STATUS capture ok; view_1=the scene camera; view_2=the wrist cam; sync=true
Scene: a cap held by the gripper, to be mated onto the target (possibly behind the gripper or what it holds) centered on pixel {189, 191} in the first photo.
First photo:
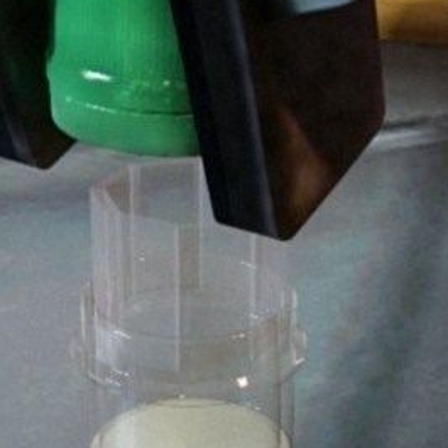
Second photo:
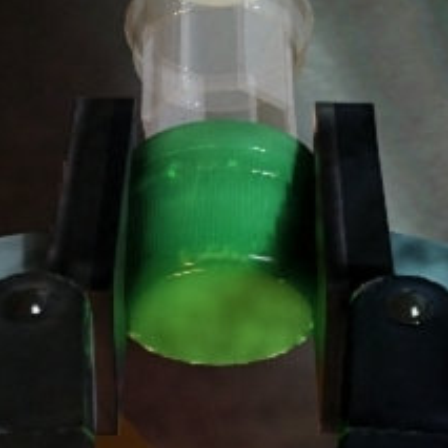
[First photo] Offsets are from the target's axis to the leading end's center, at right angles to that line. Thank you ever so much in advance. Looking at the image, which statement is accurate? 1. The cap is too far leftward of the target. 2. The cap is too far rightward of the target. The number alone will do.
1
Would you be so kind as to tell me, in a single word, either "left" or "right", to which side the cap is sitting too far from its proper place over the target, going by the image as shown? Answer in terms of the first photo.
left
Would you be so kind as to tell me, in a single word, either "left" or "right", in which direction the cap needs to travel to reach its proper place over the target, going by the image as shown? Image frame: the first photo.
right
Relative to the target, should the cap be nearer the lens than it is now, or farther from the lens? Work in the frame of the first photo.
Farther
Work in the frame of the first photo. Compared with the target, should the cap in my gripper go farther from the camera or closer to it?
It should go farther from the camera.
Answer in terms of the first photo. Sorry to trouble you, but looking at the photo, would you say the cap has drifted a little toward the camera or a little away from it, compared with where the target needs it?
toward
